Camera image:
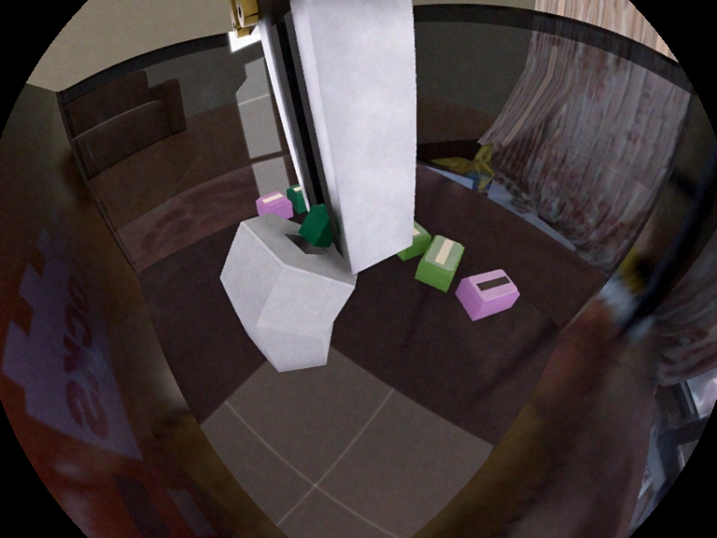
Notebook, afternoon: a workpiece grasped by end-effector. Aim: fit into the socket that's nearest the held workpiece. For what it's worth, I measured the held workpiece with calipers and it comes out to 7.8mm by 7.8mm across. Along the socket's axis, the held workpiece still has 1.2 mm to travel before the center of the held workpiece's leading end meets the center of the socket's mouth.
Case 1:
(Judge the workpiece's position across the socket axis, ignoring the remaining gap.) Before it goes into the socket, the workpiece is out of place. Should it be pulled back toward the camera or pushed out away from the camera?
Pulled back
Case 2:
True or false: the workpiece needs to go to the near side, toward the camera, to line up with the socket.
True
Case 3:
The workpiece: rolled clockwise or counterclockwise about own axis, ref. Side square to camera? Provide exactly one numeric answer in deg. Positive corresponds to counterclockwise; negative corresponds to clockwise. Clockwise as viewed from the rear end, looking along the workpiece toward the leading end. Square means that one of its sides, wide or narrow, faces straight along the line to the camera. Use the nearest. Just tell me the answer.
-35
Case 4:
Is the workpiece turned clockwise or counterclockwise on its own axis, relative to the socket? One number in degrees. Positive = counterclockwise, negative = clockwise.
0
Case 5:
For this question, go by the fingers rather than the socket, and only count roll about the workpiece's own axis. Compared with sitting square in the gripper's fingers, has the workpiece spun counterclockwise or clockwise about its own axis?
counterclockwise
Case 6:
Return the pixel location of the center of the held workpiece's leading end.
(313,240)
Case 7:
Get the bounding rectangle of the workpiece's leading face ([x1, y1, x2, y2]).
[297, 232, 329, 247]
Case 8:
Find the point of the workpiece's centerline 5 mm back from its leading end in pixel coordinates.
(321,226)
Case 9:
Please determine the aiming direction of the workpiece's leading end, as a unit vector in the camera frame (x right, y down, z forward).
[-0.50, 0.81, 0.30]
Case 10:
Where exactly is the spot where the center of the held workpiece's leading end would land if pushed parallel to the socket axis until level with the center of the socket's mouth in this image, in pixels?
(312,243)
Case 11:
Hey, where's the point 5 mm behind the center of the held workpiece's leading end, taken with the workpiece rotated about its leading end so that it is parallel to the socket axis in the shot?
(321,226)
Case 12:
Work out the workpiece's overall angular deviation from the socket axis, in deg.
1
